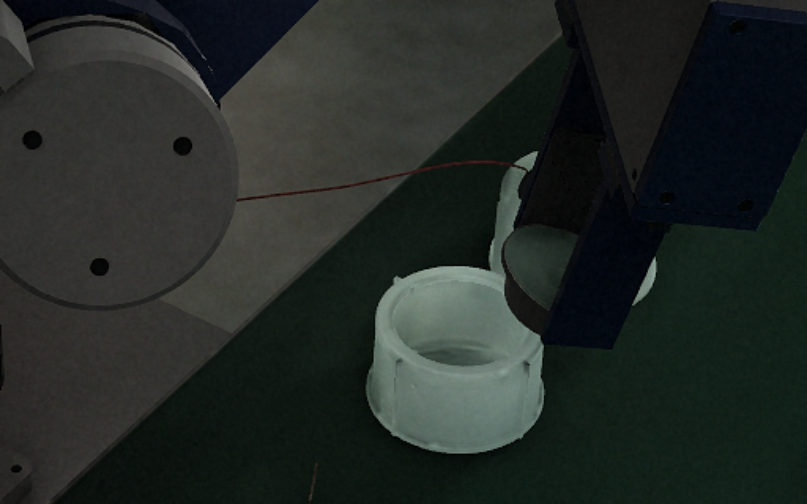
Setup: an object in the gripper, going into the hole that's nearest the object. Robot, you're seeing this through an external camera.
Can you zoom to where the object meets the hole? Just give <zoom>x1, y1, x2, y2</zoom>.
<zoom>317, 14, 807, 504</zoom>
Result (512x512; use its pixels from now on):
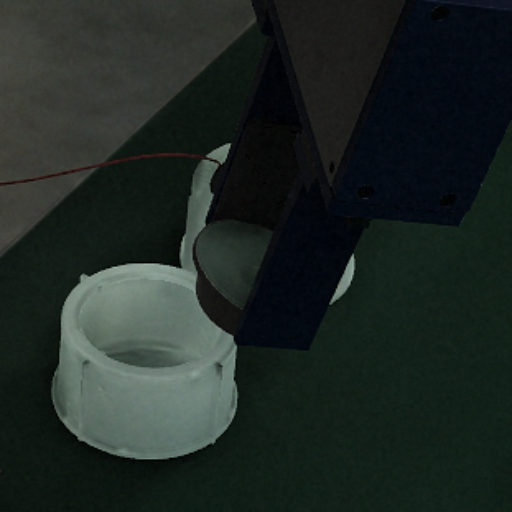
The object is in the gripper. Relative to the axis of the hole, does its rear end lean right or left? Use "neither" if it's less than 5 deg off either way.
Right
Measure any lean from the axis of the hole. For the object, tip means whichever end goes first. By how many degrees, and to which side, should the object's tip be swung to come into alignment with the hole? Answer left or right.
21.2 degrees, right
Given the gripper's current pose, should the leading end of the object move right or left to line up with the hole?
Left
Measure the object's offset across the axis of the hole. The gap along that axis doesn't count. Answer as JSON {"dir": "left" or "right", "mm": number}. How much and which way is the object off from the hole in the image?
{"dir": "right", "mm": 30}
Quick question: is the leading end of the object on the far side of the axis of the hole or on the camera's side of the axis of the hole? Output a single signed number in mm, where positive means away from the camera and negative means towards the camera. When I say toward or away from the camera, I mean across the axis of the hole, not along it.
3
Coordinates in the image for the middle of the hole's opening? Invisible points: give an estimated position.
(150, 319)
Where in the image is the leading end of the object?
(237, 310)
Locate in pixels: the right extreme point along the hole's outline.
(221, 325)
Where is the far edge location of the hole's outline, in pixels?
(155, 273)
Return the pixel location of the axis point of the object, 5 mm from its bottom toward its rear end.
(243, 300)
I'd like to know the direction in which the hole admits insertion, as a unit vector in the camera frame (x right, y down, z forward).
[-0.05, 0.77, 0.64]
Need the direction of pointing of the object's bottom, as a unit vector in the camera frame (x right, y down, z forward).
[-0.40, 0.70, 0.59]
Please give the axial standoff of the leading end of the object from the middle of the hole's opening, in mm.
5 mm
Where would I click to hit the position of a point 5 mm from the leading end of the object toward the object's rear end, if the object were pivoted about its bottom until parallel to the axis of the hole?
(238, 299)
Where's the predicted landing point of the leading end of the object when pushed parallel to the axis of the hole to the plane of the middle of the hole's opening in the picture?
(236, 321)
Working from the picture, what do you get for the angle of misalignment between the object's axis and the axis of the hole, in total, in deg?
21.2 deg
